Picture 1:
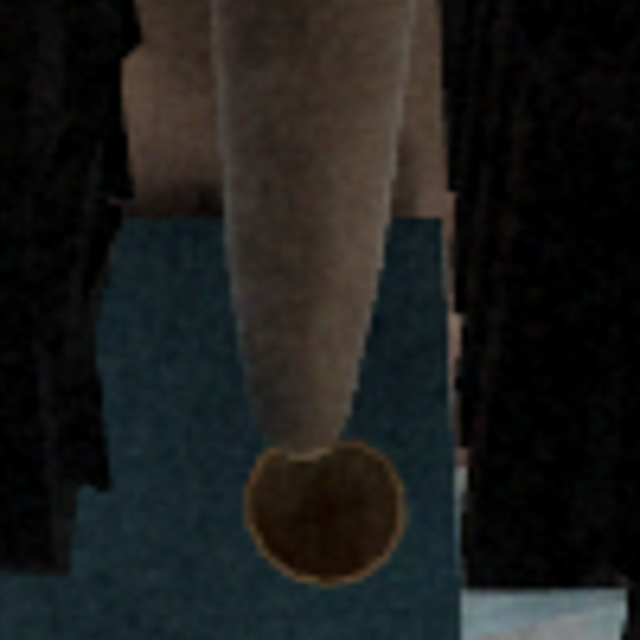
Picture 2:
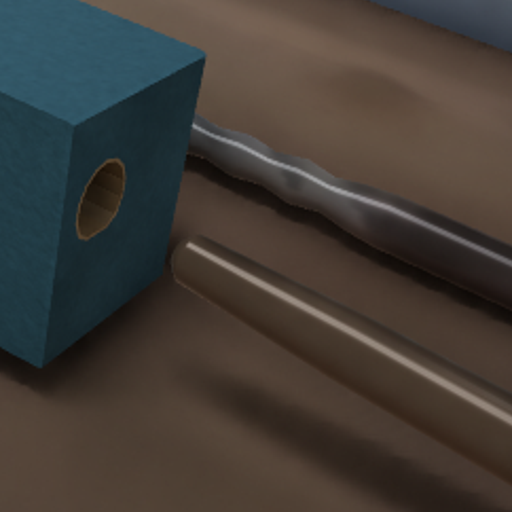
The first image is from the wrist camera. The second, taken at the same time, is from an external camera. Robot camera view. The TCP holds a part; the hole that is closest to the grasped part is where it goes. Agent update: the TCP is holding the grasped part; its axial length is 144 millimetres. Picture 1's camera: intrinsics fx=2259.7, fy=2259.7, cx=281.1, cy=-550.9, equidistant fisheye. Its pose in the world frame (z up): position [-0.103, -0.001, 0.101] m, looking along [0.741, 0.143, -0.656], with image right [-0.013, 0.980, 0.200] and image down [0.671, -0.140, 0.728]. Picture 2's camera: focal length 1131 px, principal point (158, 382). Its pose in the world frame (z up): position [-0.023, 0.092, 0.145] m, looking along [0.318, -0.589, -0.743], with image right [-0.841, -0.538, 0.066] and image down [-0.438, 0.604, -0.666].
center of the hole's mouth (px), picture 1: (323, 507)
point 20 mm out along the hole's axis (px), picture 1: (335, 407)
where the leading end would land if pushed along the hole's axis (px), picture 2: (106, 218)
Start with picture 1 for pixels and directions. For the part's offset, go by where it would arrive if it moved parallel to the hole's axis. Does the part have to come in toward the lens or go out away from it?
in
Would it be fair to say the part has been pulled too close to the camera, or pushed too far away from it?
pushed
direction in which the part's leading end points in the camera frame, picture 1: [-0.01, 0.73, 0.68]
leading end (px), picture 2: (177, 252)
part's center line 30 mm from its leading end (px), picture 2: (420, 389)
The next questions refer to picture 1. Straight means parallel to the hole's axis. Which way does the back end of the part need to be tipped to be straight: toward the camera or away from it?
The back end needs to be tipped toward the camera.
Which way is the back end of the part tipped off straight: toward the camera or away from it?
The back end is tipped away from the camera.
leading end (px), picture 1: (298, 414)
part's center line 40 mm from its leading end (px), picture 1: (310, 46)
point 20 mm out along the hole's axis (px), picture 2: (260, 274)
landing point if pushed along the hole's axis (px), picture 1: (295, 460)
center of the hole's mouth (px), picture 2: (102, 199)
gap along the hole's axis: 9.4 mm
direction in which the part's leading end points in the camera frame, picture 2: [-0.83, -0.50, 0.26]
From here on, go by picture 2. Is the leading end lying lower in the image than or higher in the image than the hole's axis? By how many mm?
lower, 1.6 mm
